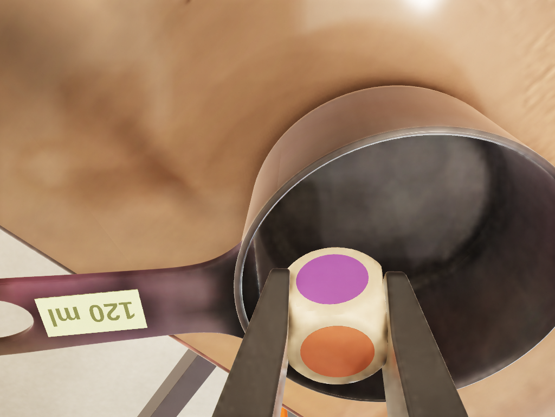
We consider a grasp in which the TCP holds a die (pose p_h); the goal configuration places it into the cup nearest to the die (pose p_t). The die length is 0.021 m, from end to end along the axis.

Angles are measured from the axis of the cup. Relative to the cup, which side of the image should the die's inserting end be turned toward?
Left
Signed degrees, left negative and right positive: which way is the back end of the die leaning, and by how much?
-6°
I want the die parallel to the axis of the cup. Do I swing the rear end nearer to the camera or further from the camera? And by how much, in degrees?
nearer, 1 deg
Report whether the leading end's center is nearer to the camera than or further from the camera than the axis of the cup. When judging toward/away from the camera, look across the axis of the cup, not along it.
nearer
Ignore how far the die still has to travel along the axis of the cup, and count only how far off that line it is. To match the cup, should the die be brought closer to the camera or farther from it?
Farther
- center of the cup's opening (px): [411, 285]
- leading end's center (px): [334, 281]
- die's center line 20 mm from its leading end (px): [337, 347]
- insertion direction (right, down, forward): [-0.05, -0.53, 0.84]
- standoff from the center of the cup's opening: 1.7 mm
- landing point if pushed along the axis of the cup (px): [333, 276]
